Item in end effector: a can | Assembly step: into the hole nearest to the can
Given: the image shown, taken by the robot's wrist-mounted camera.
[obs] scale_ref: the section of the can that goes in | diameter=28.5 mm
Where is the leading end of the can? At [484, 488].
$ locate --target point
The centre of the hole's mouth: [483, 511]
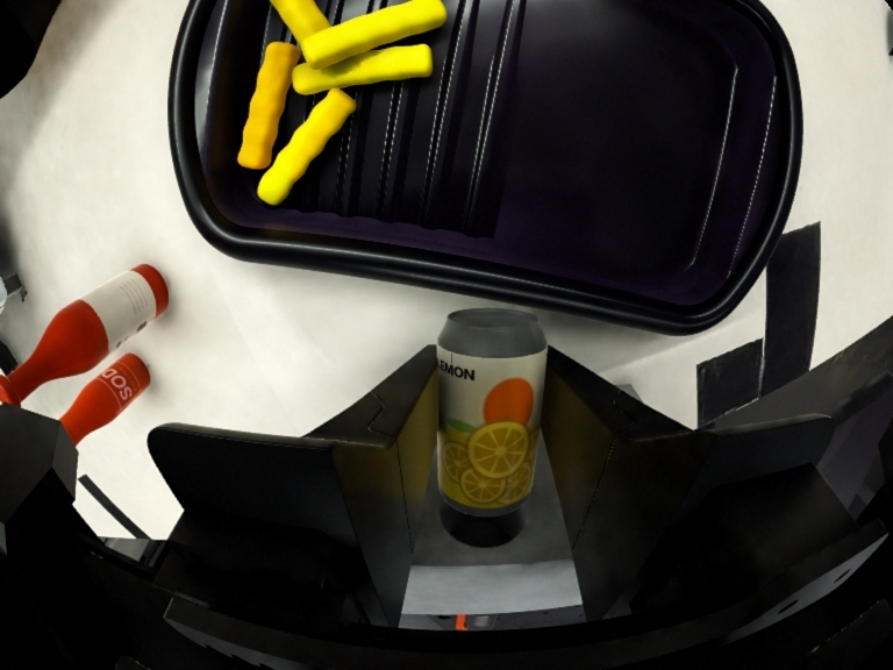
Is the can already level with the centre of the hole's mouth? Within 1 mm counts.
No
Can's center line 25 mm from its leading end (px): [489, 415]
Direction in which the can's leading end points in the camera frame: [0.00, 0.97, 0.25]
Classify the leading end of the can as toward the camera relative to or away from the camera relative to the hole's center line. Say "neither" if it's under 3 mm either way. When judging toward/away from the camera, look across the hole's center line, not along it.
neither
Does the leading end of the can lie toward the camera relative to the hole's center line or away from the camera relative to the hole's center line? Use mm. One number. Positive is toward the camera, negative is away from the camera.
1.8
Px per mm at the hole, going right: 3.0
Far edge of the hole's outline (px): [487, 479]
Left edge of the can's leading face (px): [439, 484]
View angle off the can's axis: 52 deg
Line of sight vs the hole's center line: 37 deg
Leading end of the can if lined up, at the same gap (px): [486, 483]
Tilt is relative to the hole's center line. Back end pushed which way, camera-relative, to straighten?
Toward the camera.
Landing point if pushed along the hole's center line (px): [481, 515]
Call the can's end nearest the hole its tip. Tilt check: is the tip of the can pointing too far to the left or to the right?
right
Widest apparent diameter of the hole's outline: 87 px
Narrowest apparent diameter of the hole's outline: 68 px
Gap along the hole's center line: 14.5 mm
